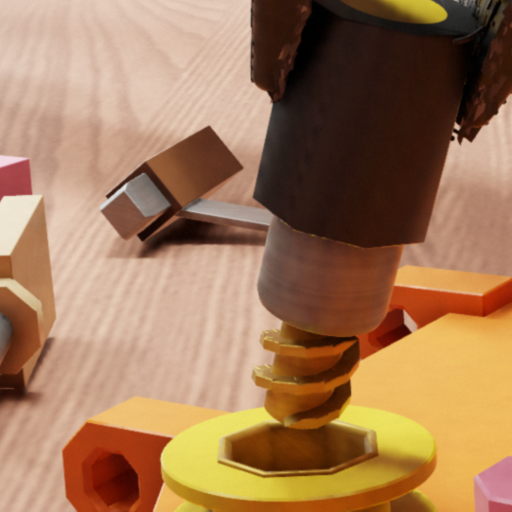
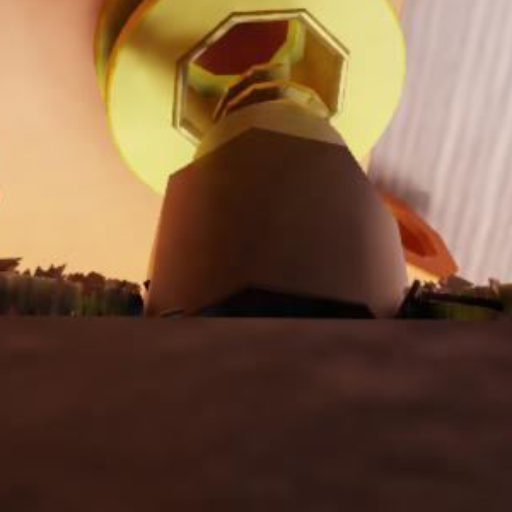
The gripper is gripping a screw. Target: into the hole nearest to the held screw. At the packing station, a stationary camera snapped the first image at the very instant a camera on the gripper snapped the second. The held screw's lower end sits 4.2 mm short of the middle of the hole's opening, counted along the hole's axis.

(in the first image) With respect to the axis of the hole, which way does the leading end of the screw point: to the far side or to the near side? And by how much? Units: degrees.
Far side, 10 degrees
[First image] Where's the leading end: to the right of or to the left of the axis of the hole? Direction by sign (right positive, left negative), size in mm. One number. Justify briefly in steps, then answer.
Leading end at (295, 412), hole at (298, 444)
Gap along the axis ≈ 4.2 mm
Pushed straight in, it lands at (297, 444)
Its miss has a component of 1.0 px left
Scale that way ≈ 8.11 px/mm
Offset = 1.0 / 8.11 = 0.1 mm
Answer: -0.1
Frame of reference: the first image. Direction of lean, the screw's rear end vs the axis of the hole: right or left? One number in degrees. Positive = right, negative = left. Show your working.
Leading end at (295, 412)
50 mm back along its center line: (384, 32)
If it were straight, that would be at (270, 8)
The difference has a component of 110.2 px right
At about 8.66 px/mm, that's 110.2 / 8.66 = 12.7 mm
Its rear end leans asin(12.7 / 50) = 15° that way, so its leading end points left
Answer: 15
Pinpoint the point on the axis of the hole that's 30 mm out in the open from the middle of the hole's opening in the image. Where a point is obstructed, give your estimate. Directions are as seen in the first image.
(283, 208)
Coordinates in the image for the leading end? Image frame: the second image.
(272, 111)
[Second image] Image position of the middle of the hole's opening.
(261, 90)
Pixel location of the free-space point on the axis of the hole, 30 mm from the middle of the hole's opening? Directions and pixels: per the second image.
(341, 268)
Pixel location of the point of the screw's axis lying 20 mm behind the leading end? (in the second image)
(272, 199)
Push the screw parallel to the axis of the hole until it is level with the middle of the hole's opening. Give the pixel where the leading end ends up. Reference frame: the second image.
(262, 90)
